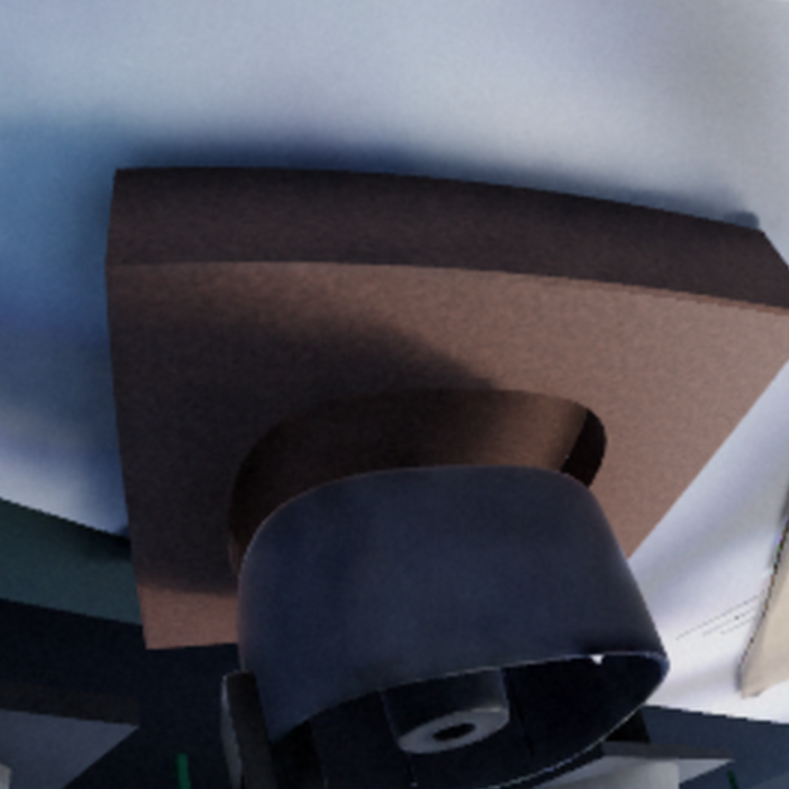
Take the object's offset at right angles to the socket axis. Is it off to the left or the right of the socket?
left
